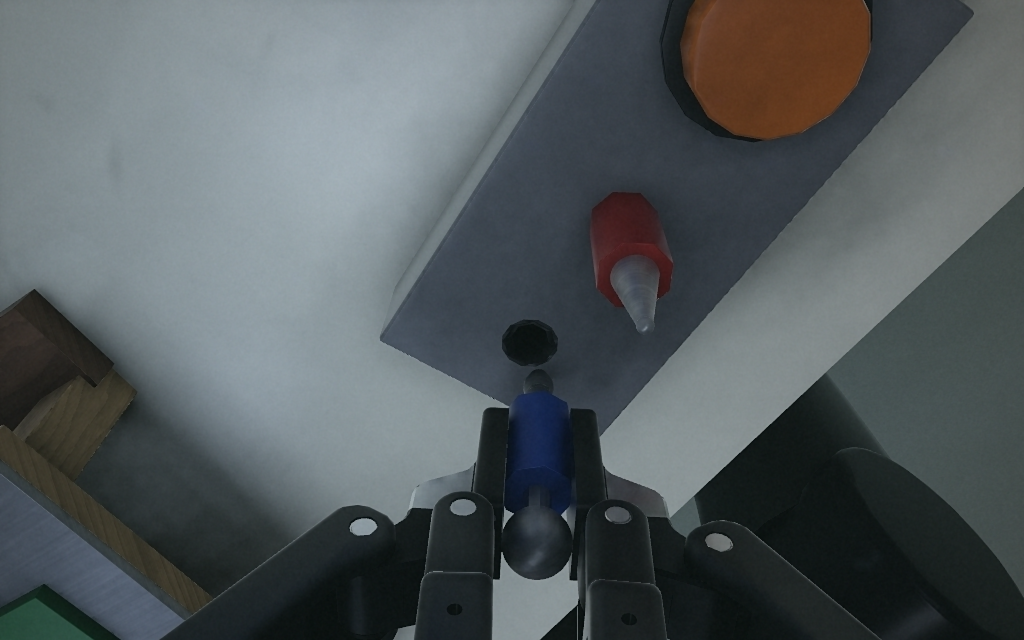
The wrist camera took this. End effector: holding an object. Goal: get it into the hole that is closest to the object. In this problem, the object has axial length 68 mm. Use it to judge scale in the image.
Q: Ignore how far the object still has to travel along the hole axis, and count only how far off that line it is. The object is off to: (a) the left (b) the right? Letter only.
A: b

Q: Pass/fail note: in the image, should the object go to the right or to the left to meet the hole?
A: To the left

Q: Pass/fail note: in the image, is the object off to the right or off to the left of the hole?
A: Off to the right

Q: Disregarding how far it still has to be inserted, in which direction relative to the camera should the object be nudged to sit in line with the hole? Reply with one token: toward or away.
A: toward

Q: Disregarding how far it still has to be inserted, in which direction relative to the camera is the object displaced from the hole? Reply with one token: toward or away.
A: away

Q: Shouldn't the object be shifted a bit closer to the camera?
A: Yes
